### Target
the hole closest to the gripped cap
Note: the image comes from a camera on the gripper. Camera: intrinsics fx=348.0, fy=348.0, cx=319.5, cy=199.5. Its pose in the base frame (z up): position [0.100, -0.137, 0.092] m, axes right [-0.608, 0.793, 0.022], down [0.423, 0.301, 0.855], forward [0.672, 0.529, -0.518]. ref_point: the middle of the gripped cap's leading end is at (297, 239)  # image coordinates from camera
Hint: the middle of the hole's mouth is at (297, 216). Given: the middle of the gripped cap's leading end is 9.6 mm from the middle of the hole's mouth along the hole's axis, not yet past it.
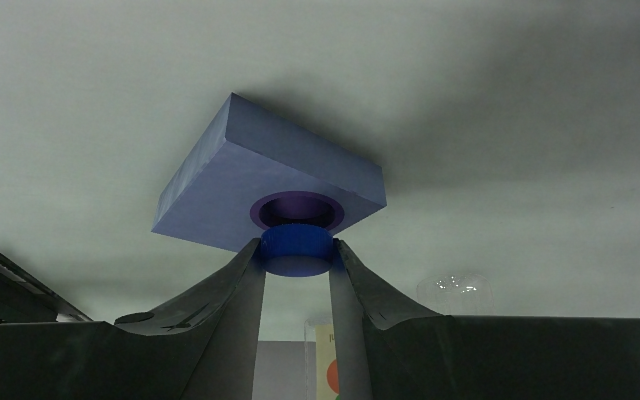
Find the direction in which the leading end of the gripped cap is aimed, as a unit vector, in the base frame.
[-0.03, -0.01, -1.00]
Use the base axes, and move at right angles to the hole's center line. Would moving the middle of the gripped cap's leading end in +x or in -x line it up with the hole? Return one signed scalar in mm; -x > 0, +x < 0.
1.9
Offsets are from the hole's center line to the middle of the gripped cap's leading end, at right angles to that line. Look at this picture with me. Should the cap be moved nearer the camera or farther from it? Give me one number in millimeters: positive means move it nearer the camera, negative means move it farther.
+2.4 mm
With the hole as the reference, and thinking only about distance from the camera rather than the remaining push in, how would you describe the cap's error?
Further from the camera than the target
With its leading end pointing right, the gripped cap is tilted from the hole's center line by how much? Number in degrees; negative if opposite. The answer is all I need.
1
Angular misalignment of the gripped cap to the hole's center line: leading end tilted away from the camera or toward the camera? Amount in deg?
2° toward
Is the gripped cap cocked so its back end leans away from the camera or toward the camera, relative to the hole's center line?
Away
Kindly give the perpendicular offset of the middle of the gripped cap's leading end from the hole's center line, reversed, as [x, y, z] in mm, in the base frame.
[-1.9, -1.4, 0.0]
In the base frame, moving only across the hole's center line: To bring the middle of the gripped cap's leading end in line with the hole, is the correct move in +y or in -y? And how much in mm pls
1.4 mm -y
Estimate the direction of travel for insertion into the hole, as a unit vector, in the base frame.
[0.00, 0.00, -1.00]
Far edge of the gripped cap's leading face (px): (297, 252)
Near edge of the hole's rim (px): (297, 195)
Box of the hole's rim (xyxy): [258, 196, 335, 233]
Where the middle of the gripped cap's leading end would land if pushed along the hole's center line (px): (297, 218)
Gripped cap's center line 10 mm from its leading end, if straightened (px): (297, 261)
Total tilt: 2°
